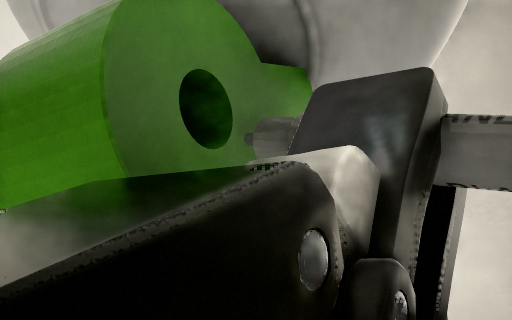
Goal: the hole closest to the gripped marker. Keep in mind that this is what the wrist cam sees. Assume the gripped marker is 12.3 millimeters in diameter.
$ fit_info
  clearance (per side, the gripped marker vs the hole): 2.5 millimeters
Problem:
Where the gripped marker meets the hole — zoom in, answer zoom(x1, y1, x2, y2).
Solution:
zoom(140, 10, 400, 270)
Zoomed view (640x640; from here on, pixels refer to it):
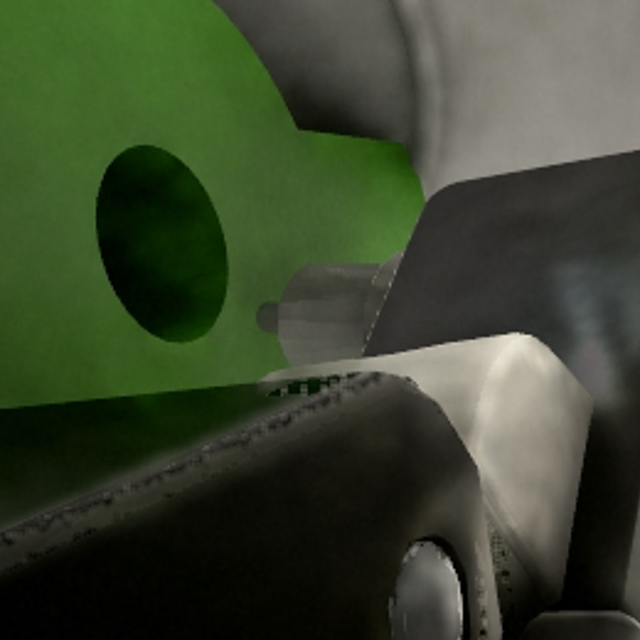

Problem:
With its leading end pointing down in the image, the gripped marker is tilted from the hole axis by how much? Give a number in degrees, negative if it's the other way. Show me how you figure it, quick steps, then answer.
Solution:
Leading end at (259, 316)
10 mm back along its center line: (347, 321)
If it were straight, that would be at (355, 294)
The difference has a component of 23.7 px down in the image
At about 12.02 px/mm, that's 23.7 / 12.02 = 2.0 mm
Its back end leans asin(2.0 / 10) = 12° that way, so its leading end points up in the image
So: -12

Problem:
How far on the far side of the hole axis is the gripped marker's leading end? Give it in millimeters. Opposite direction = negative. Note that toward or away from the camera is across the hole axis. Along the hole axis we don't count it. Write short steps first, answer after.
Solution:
Leading end at (259, 316), hole at (165, 243)
Gap along the axis ≈ 3.3 mm
Pushed straight in, it lands at (230, 323)
Its miss has a component of 41.8 px away from the camera
Scale that way ≈ 6.89 px/mm
Offset = 41.8 / 6.89 = 6.1 mm
So: 6.1

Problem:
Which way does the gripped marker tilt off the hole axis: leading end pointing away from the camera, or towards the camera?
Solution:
away

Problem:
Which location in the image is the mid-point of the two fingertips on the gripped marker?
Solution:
(630, 278)

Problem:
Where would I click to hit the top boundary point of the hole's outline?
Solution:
(139, 145)

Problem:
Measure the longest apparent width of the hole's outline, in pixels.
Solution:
204

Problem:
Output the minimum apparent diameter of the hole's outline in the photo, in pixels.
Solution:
124

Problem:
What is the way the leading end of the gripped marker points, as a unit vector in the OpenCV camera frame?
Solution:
[-0.73, -0.07, 0.68]

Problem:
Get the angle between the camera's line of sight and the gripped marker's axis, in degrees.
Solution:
46
